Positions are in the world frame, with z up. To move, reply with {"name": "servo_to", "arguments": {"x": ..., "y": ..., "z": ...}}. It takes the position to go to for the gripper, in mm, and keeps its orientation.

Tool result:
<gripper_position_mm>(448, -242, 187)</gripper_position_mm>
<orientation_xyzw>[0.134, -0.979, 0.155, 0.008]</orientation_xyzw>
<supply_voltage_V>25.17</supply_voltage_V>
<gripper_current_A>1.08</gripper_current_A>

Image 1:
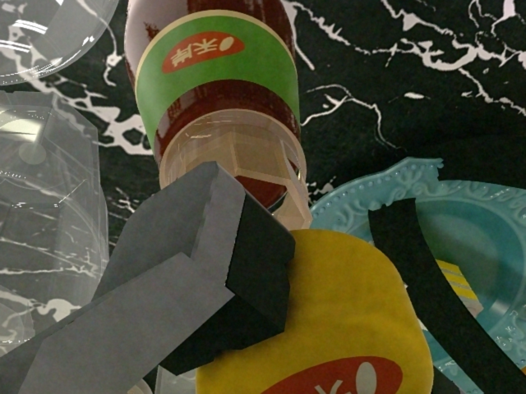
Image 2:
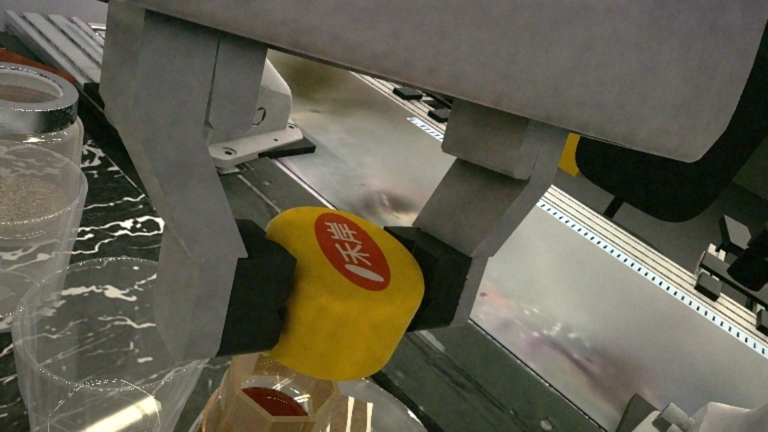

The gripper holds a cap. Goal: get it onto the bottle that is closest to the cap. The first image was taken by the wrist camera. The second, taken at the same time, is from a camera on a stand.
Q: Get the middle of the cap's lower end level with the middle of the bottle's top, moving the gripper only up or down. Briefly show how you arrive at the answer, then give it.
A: Now at (448, -242, 187)
Move by (0, 0, -25)
x: 448 + 0 = 448
y: -242 + 0 = -242
z: 187 - 25 = 162
=> {"name": "servo_to", "arguments": {"x": 448, "y": -242, "z": 162}}
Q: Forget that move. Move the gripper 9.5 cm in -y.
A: {"name": "servo_to", "arguments": {"x": 448, "y": -337, "z": 187}}
